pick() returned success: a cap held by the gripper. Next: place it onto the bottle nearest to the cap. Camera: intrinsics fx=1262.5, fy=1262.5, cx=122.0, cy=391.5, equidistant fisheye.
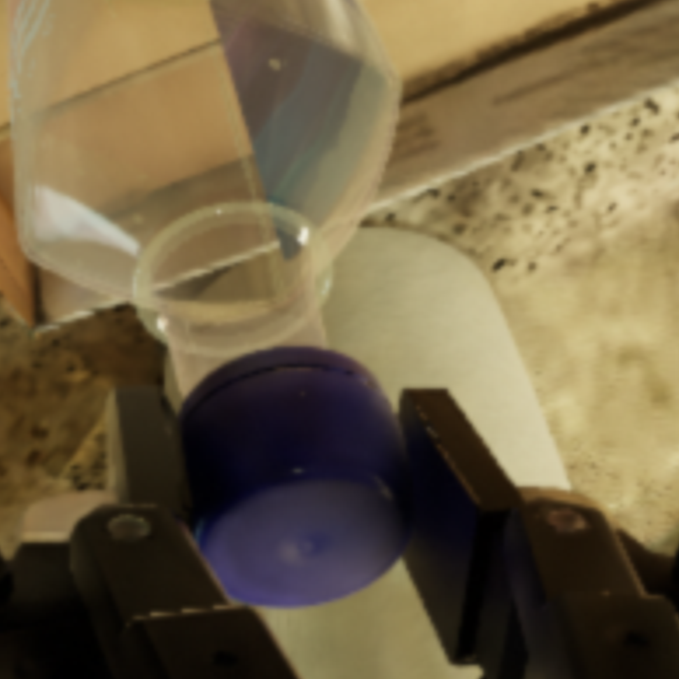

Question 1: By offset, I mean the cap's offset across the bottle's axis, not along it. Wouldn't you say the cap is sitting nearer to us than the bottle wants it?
Yes
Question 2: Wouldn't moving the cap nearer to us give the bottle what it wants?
No
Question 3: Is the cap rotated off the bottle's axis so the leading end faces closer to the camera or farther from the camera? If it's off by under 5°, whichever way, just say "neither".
neither
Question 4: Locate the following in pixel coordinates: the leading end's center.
[282, 423]
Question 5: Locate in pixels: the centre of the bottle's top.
[253, 368]
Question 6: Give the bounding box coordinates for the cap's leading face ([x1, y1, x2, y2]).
[173, 341, 389, 495]
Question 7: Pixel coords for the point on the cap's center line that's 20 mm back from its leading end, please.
[302, 536]
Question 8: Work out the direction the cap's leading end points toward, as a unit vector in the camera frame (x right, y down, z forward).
[-0.05, -0.69, 0.72]
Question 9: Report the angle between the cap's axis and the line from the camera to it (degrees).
46°
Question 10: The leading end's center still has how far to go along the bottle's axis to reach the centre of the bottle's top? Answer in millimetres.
15.4 mm
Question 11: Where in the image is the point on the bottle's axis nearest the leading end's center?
[271, 448]
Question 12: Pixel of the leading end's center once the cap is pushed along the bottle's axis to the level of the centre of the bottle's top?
[263, 342]
